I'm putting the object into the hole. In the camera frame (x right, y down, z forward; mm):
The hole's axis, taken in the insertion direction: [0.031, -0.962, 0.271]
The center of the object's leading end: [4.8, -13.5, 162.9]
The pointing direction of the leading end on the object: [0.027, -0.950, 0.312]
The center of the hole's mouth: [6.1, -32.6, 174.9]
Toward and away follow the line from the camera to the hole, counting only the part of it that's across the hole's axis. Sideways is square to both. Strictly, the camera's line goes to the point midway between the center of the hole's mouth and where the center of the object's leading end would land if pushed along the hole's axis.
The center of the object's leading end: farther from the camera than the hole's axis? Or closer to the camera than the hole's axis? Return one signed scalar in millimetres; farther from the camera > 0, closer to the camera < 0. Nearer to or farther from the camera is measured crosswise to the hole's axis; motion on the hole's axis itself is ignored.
-6.4
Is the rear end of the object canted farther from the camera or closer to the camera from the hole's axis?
Closer
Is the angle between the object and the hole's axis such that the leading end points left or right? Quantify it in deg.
0 degrees
